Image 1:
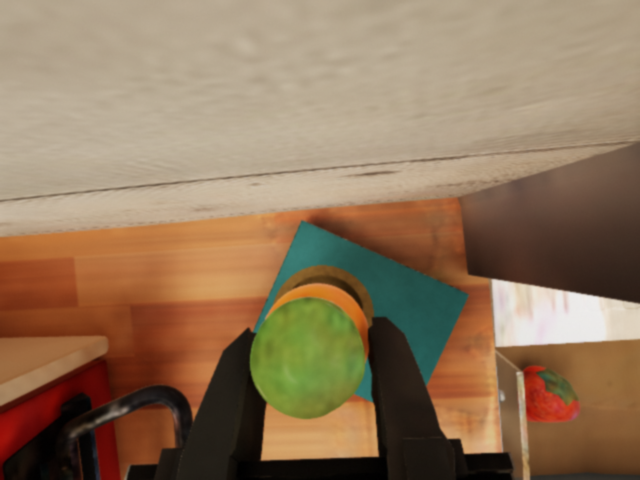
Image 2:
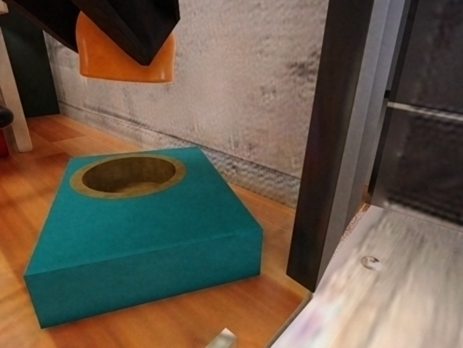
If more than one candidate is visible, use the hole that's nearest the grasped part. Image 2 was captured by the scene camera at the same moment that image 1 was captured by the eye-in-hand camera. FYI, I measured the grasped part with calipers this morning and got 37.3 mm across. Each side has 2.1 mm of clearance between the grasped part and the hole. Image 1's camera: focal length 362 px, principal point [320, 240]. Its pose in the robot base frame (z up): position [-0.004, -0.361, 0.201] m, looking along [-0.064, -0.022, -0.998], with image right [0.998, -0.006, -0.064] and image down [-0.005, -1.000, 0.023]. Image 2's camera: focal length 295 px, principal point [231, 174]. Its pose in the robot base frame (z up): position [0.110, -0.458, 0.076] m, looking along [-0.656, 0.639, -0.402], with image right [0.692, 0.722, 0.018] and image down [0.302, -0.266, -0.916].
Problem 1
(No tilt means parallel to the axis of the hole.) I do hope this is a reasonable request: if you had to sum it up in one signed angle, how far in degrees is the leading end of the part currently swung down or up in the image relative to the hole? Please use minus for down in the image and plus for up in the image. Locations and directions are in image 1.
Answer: -6°

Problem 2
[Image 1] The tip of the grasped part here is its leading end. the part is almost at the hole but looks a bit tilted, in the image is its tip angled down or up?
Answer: its tip is angled down.

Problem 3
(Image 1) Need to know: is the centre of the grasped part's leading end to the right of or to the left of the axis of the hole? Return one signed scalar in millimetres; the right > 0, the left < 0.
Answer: 0.9

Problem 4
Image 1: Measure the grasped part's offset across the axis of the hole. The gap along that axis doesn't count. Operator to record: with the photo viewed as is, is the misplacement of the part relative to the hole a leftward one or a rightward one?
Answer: Rightward

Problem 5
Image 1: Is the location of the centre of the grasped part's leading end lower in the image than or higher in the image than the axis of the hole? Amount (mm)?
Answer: 4.0 mm higher

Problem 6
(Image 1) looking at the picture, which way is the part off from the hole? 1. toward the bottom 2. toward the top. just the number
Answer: 2

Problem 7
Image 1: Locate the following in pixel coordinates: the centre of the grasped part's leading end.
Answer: [318, 331]

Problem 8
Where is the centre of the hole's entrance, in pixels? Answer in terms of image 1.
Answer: [322, 316]

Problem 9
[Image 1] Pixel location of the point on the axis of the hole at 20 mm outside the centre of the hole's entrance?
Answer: [319, 326]

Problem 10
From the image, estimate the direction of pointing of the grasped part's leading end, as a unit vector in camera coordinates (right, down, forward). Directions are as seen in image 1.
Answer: [0.07, 0.08, 0.99]

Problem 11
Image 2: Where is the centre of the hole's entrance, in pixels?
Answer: [130, 172]

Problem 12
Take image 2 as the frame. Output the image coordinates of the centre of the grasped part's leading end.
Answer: [129, 78]

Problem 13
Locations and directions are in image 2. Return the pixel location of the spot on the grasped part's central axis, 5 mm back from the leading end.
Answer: [128, 66]

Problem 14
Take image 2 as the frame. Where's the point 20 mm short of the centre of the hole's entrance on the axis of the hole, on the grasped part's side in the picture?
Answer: [125, 130]

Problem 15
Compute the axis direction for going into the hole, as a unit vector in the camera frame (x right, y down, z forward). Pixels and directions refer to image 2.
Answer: [-0.02, 0.92, 0.40]

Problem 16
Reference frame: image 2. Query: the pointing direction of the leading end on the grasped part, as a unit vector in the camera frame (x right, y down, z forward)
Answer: [-0.09, 0.94, 0.34]

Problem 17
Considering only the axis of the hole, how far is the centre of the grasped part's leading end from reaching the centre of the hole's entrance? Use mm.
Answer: 41.7 mm

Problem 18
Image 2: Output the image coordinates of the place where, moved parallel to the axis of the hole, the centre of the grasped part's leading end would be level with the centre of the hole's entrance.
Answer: [139, 170]

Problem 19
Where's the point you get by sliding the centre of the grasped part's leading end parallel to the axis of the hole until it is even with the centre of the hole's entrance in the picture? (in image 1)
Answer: [324, 308]
